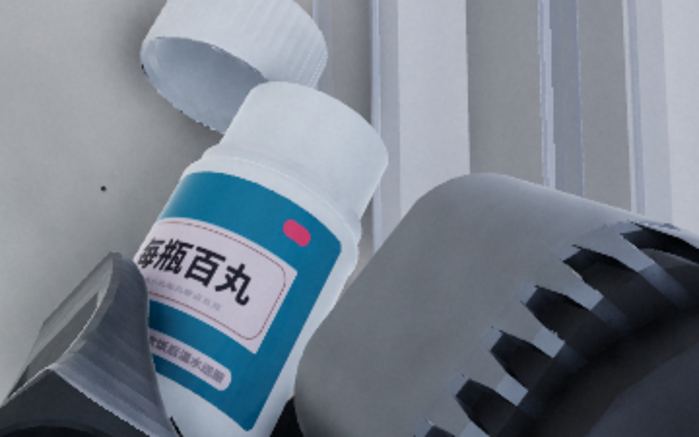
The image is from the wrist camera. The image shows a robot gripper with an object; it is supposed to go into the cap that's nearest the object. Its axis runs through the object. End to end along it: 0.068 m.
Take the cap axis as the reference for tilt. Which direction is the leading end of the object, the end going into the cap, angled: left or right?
right
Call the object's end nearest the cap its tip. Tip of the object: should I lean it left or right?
Left.
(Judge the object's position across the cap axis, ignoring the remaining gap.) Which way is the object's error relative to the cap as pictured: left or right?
Right
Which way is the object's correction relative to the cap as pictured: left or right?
Left
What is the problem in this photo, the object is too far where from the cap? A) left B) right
B
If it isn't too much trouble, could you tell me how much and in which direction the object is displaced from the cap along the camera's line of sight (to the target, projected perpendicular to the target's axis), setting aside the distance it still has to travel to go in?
10 mm toward the camera
